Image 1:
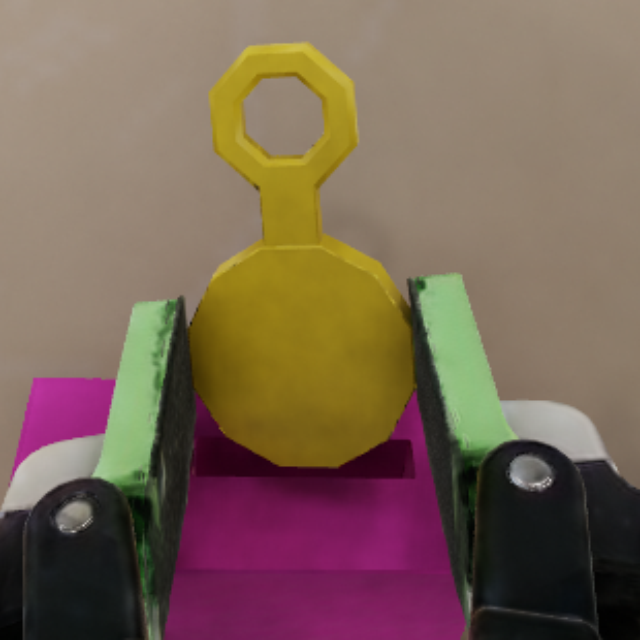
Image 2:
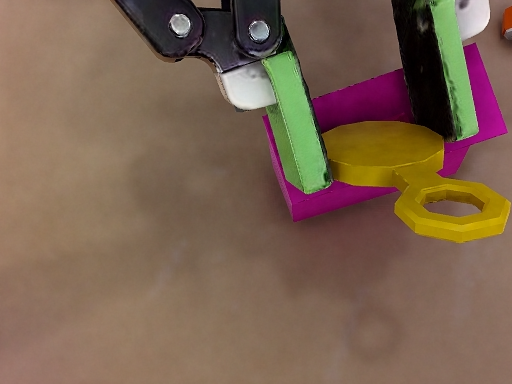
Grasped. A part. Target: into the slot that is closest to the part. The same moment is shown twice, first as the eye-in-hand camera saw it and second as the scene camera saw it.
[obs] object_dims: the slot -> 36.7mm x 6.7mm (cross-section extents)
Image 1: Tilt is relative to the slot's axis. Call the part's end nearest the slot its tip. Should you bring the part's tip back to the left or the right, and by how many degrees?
The left, 12°
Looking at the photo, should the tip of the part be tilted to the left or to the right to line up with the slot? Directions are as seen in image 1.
To the left.
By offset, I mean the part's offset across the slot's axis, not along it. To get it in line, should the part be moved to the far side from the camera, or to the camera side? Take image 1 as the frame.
To the far side from the camera, 2.1 mm.
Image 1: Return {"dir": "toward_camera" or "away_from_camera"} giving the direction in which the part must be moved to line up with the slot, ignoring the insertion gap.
{"dir": "away_from_camera"}
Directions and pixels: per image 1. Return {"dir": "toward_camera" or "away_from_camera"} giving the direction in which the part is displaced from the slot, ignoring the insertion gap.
{"dir": "toward_camera"}
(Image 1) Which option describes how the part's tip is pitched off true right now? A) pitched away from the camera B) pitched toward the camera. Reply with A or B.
B
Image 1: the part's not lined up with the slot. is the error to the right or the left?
to the right
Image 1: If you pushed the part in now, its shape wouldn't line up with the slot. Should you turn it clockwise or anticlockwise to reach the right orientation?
Turn it anticlockwise.
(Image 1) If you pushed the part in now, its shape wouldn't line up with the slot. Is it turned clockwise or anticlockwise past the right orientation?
It's turned clockwise past it.
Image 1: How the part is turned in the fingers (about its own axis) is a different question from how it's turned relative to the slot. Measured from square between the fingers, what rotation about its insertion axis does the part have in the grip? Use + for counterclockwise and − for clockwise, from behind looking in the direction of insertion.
-10°
